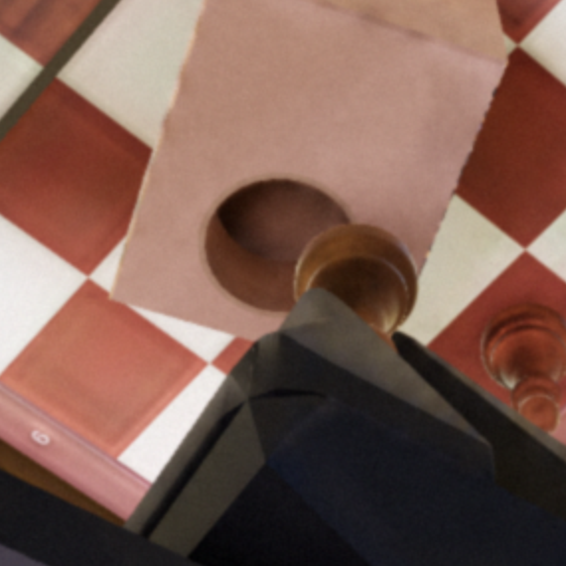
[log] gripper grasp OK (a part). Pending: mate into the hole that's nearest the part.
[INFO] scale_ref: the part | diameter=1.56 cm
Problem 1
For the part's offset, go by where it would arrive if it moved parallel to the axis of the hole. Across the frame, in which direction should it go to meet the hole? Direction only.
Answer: left
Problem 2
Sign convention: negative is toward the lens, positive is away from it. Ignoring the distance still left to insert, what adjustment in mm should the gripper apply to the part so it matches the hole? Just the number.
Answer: 4.8
